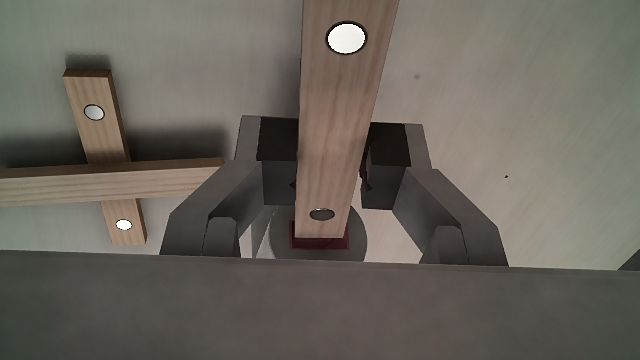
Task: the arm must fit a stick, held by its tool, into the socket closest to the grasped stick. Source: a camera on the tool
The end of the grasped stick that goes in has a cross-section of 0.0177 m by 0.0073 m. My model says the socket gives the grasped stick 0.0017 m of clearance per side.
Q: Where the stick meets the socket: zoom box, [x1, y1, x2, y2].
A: [250, 110, 420, 280]
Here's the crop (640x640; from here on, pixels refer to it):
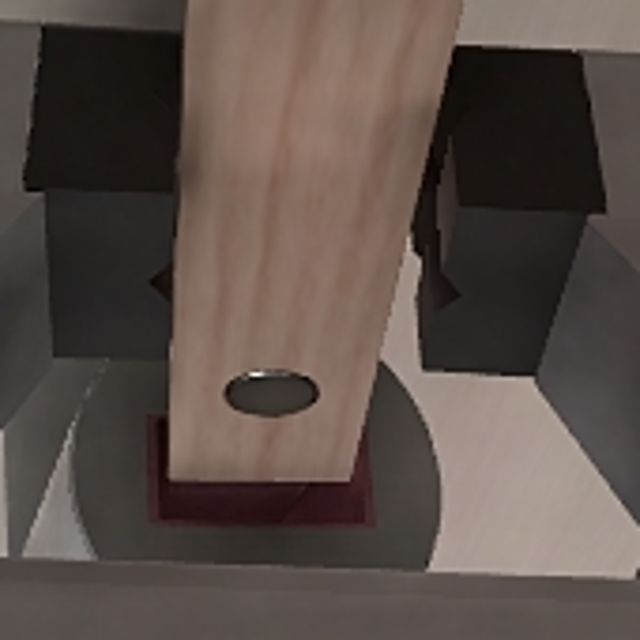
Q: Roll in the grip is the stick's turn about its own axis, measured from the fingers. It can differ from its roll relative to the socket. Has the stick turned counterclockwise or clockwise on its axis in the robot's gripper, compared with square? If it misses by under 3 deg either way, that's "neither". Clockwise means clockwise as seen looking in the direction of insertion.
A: neither
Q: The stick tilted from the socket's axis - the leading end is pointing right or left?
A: right
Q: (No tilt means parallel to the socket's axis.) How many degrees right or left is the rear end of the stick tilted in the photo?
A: 10.3° left.
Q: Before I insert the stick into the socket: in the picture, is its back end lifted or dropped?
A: Lifted
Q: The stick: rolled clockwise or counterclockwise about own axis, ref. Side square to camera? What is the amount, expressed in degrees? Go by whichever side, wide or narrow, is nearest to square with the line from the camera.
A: counterclockwise, 7.1 deg
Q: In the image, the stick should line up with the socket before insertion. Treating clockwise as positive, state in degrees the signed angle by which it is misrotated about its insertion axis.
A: +3.5°
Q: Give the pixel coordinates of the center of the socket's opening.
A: (260, 472)
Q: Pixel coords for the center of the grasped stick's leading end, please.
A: (258, 448)
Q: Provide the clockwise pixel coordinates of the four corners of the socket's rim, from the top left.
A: (155, 419), (357, 425), (366, 525), (159, 521)
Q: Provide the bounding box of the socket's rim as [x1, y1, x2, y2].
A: [155, 419, 366, 525]
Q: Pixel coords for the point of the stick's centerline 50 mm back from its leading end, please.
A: (297, 132)
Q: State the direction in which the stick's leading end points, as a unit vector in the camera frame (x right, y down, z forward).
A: [-0.06, 0.55, 0.83]
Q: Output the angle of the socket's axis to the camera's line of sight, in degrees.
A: 24.3 deg
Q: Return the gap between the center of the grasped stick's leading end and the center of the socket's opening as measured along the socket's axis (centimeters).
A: 0.59 cm
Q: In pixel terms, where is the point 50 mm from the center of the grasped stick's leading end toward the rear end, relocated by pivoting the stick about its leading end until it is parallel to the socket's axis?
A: (423, 203)
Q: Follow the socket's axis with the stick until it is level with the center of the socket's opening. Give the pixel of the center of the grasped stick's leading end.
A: (244, 469)
